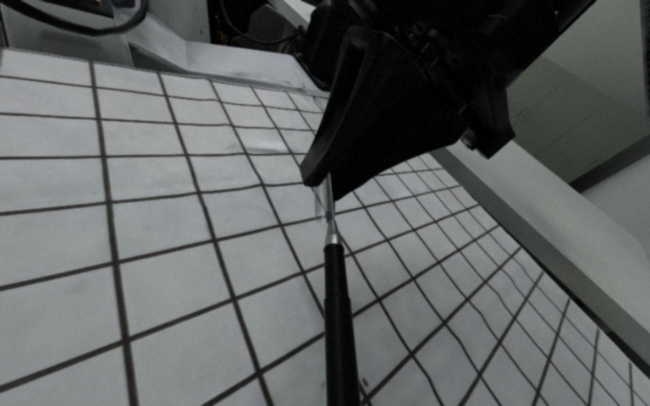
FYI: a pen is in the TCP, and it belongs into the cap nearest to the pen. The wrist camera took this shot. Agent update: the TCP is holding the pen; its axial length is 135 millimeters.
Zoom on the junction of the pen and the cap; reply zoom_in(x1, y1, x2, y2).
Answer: zoom_in(270, 170, 390, 290)
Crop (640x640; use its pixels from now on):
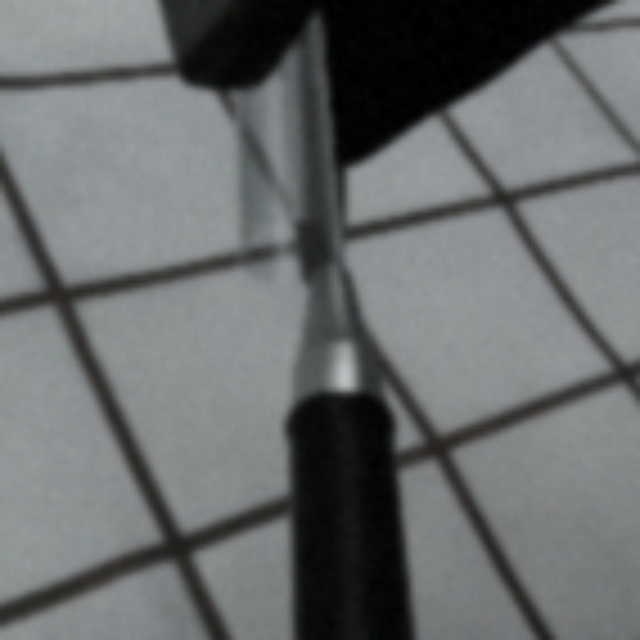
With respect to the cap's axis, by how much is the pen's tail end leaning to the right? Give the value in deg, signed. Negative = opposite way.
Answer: -1
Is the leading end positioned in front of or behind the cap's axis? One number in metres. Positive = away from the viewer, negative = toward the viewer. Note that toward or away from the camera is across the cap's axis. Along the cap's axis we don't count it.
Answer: -0.005
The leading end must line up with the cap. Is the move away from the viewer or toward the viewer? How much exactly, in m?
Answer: away, 0.005 m
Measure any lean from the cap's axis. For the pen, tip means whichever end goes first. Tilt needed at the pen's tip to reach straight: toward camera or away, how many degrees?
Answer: Toward, 5°
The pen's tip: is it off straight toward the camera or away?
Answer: Away, by 5°.
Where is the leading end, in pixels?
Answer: [330, 275]
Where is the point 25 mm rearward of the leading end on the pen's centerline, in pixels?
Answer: [347, 534]
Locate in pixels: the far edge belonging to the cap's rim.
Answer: [292, 283]
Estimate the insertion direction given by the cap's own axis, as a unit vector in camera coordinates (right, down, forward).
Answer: [-0.05, -0.74, 0.67]
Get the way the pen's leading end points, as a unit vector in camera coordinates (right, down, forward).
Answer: [-0.03, -0.69, 0.73]
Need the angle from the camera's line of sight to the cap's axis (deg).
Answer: 51°
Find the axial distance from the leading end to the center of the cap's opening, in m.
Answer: 0.007 m
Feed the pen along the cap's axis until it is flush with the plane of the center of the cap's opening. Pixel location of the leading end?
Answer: [325, 215]
